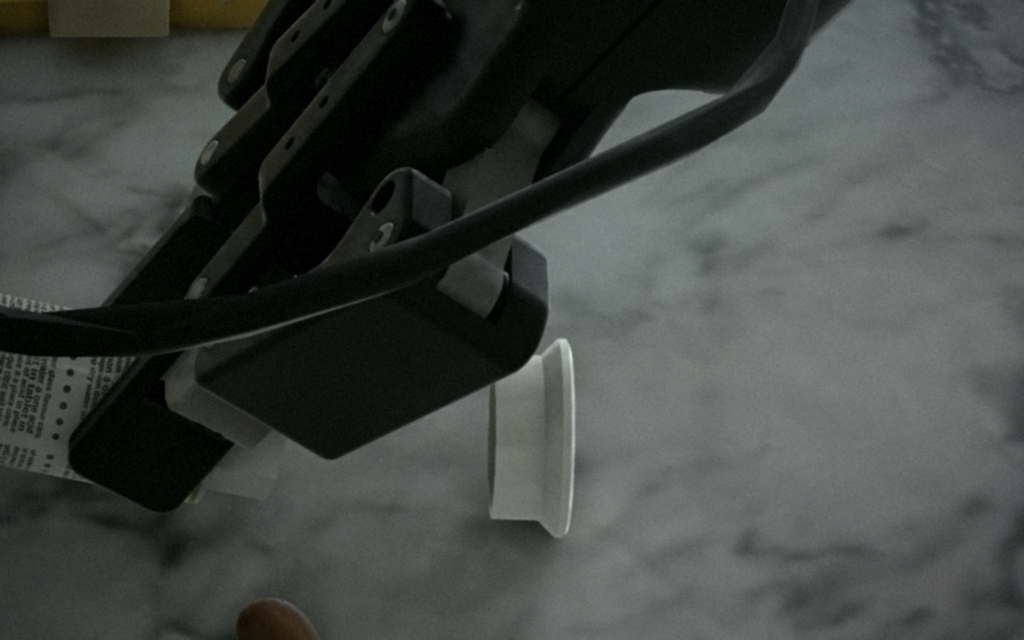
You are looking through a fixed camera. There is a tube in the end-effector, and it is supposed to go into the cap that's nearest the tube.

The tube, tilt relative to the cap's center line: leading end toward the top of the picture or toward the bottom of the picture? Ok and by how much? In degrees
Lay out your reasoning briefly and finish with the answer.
Leading end at (279, 434)
30 mm back along its center line: (111, 399)
If it were straight, that would be at (107, 431)
The difference has a component of 32.1 px toward the top of the picture
At about 5.74 px/mm, that's 32.1 / 5.74 = 5.6 mm
Its rear end leans asin(5.6 / 30) = 11° that way, so its leading end points toward the bottom of the picture
Answer: 11 degrees down
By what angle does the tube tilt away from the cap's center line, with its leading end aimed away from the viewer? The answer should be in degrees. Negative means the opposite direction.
9
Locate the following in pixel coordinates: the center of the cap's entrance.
(491, 437)
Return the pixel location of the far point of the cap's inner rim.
(488, 437)
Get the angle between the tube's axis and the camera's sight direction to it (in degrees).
82
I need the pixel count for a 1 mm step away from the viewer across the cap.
0.3
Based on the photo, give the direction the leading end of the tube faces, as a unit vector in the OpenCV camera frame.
[0.96, 0.21, 0.21]
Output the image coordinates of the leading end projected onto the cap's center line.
(278, 434)
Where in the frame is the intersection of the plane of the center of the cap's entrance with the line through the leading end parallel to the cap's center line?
(491, 437)
